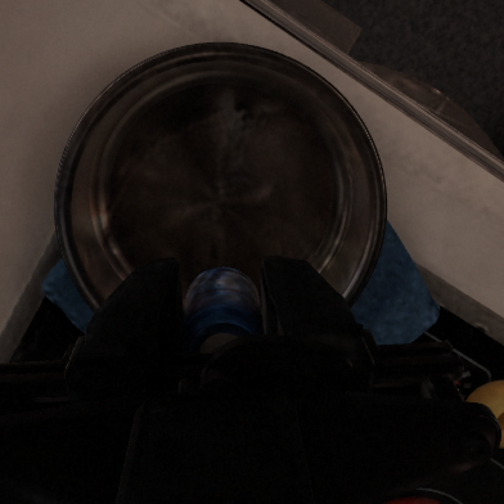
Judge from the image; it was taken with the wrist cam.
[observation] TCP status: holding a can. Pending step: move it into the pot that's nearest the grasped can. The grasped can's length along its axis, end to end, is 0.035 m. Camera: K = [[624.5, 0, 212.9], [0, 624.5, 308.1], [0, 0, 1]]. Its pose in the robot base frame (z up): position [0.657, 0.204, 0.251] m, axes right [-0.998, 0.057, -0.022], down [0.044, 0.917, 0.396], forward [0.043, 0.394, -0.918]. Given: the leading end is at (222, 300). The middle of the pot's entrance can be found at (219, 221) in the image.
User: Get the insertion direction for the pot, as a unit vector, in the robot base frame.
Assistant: [0.00, 0.00, -1.00]
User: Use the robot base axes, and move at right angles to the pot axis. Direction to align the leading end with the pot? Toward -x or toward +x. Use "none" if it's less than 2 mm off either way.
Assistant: none
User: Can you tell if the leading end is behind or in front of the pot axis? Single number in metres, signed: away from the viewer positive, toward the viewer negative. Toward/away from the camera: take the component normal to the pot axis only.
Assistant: 0.021
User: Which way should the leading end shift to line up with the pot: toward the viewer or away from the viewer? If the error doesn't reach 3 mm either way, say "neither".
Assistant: toward
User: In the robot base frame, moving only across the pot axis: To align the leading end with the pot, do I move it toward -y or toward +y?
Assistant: -y
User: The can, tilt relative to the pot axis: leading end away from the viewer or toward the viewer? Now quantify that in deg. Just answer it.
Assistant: 0°
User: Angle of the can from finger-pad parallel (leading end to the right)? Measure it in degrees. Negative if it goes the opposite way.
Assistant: 0
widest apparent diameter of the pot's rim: 310 px
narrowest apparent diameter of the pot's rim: 302 px
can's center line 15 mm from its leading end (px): (222, 321)
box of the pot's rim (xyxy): [66, 54, 375, 358]
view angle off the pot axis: 15°
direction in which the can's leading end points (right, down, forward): [0.01, -0.40, 0.92]
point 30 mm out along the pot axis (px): (218, 253)
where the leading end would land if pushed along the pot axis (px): (222, 289)
